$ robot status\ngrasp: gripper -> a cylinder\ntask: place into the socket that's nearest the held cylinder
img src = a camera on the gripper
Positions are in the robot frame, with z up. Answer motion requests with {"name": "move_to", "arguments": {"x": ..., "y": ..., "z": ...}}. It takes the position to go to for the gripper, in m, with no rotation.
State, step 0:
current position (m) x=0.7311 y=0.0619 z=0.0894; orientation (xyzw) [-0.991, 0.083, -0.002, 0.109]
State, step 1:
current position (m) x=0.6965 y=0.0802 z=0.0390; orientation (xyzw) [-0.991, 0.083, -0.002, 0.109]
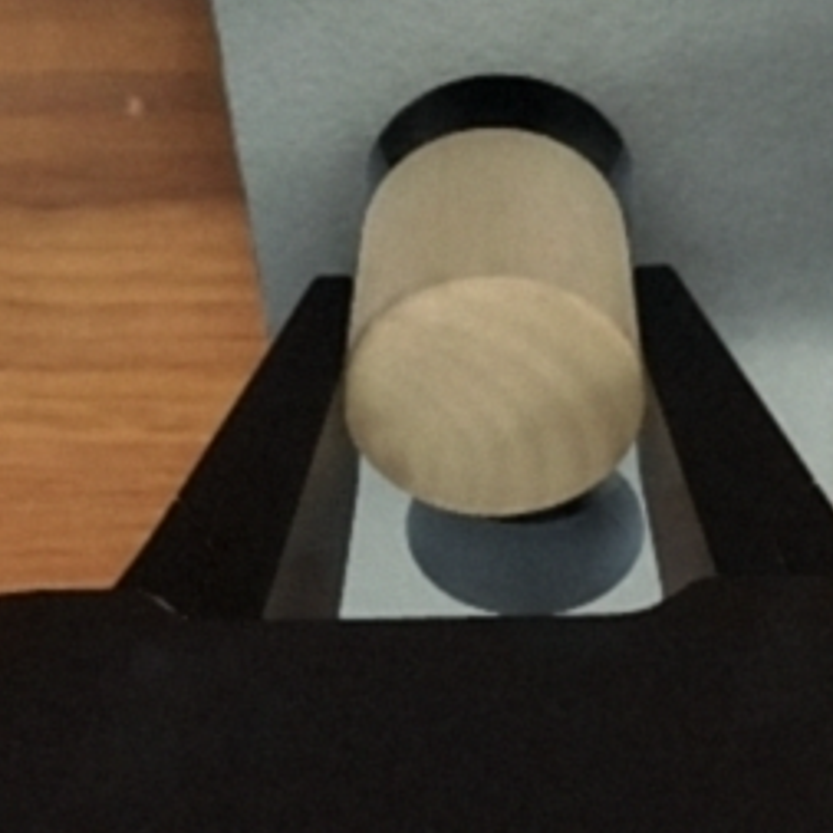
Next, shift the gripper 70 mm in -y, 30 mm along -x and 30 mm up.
{"name": "move_to", "arguments": {"x": 0.6665, "y": 0.0102, "z": 0.0690}}
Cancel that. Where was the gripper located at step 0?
x=0.7311 y=0.0619 z=0.0894
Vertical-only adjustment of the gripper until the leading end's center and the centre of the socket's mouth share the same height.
{"name": "move_to", "arguments": {"x": 0.6965, "y": 0.0802, "z": 0.0339}}
